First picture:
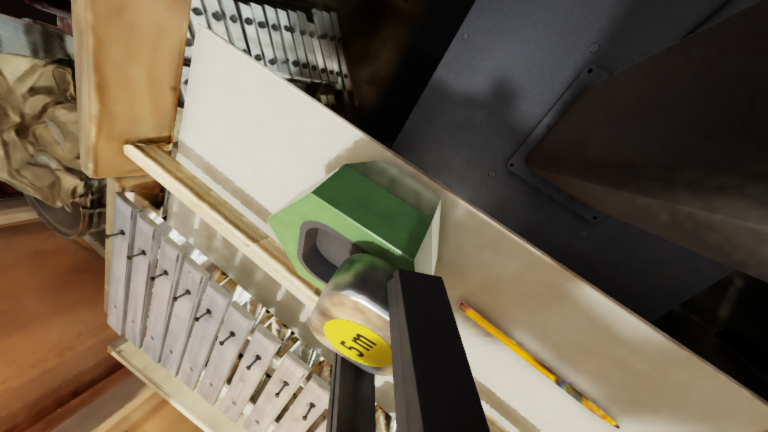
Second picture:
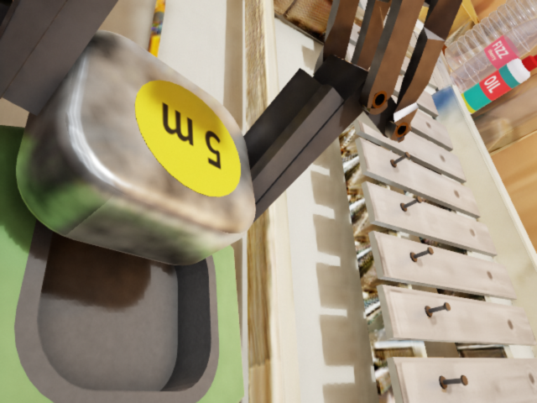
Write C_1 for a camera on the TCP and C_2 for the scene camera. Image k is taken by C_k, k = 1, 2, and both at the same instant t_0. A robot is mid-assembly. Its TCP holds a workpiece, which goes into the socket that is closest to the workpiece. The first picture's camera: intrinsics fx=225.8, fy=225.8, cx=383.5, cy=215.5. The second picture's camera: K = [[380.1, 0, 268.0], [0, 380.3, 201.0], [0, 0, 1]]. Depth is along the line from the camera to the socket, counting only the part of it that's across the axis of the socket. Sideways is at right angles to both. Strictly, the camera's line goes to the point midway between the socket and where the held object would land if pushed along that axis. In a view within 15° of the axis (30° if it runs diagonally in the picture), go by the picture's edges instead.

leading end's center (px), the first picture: (379, 296)
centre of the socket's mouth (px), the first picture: (340, 269)
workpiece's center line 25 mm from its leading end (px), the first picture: (361, 337)
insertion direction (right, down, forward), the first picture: [0.43, -0.61, 0.67]
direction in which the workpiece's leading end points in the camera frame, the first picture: [0.33, -0.52, 0.79]
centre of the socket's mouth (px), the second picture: (145, 287)
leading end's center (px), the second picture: (127, 177)
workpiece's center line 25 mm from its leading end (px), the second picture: (177, 135)
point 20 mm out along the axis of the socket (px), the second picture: (194, 269)
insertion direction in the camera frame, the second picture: [-0.86, 0.35, 0.38]
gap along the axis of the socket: 9.0 mm
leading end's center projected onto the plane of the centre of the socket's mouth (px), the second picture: (107, 187)
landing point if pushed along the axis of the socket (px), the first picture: (385, 284)

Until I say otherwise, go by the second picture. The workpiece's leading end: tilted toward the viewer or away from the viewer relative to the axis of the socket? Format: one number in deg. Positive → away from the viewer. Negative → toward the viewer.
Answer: +7

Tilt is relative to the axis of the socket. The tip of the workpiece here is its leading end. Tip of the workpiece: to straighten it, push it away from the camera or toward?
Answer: Toward

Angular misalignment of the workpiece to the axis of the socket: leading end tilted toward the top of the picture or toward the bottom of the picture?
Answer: down

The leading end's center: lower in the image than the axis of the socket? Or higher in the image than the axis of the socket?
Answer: higher

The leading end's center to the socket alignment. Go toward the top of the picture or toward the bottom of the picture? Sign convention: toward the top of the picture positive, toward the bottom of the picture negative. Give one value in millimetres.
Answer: -34.1
